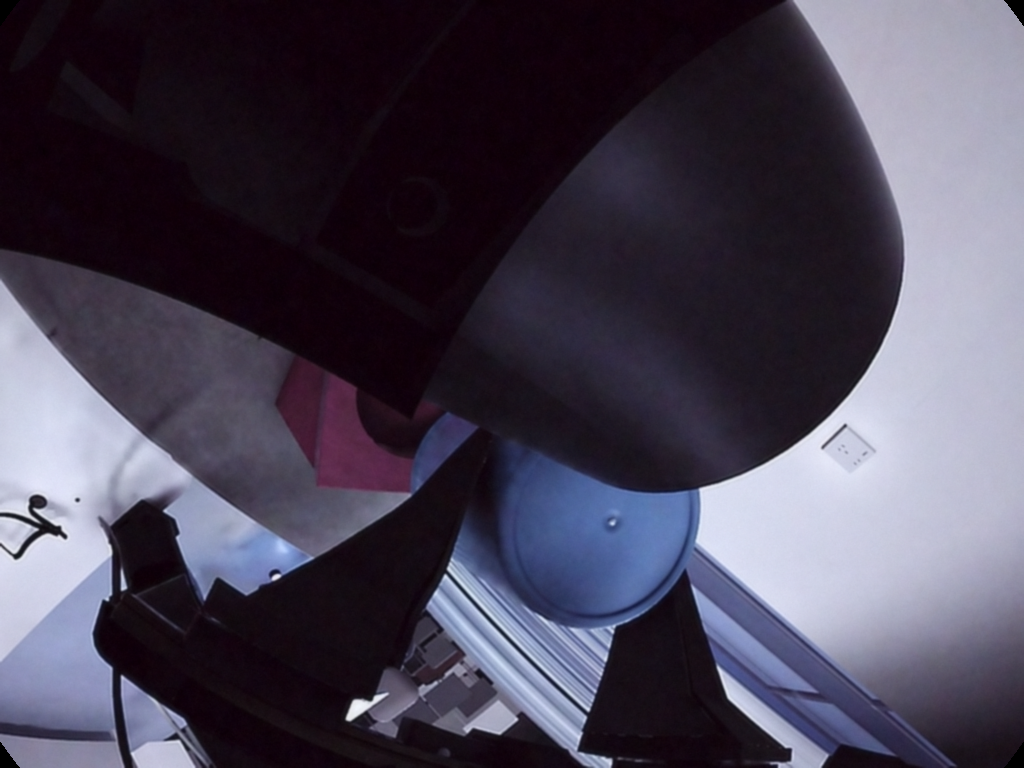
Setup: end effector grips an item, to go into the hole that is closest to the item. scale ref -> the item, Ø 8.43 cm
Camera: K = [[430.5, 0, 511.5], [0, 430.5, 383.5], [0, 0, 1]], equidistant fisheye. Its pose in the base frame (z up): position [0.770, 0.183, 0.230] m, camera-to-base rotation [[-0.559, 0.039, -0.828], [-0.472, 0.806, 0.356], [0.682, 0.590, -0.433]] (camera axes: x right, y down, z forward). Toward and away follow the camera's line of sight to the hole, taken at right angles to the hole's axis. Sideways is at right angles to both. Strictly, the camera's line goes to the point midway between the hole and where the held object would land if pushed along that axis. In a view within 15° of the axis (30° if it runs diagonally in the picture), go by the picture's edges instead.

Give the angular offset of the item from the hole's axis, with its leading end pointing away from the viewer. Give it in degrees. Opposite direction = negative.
+16

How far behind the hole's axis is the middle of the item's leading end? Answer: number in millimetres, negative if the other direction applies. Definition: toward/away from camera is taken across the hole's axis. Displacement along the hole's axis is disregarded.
+22

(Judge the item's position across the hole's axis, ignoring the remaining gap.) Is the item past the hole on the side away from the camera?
Yes

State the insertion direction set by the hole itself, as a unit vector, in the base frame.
[-0.46, 0.48, -0.74]

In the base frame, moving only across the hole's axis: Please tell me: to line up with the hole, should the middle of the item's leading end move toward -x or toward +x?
+x

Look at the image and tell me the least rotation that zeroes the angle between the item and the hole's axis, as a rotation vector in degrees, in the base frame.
[-10, -13, -2]
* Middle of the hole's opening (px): (418,397)
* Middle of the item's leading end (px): (500,484)
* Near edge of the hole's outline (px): (363,367)
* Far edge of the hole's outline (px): (469,423)
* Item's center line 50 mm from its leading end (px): (534,495)
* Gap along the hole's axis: 108 mm
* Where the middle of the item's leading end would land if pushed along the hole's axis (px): (430,441)
